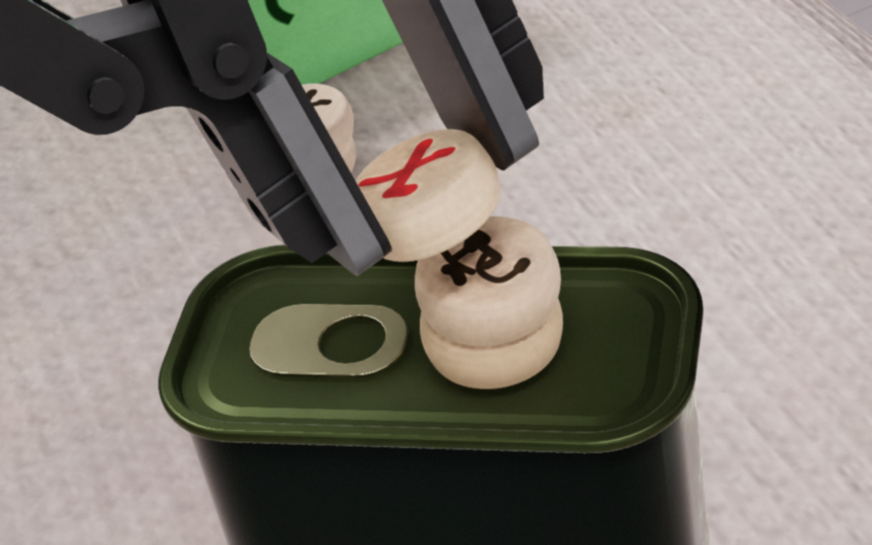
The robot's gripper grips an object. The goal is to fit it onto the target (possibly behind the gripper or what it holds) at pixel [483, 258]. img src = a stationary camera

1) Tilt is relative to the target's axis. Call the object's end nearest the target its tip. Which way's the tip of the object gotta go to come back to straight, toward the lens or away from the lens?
Away
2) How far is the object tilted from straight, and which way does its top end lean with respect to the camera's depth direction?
10 degrees, top end away from the camera
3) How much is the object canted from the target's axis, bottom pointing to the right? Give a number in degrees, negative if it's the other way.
15
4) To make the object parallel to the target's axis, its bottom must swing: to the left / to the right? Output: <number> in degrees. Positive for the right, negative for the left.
-15
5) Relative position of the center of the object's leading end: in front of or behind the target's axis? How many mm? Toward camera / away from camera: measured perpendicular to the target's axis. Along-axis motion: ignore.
in front, 2.9 mm
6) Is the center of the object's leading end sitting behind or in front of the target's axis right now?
in front
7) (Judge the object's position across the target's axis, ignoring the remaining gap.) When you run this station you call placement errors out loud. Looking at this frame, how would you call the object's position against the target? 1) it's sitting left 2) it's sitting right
1
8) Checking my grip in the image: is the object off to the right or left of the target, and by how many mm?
Left, 6.2 mm
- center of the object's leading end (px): (437, 218)
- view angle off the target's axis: 49°
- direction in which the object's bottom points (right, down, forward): [0.42, 0.76, 0.50]
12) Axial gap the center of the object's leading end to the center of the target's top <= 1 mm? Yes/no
no
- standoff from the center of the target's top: 13.0 mm
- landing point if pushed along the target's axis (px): (449, 276)
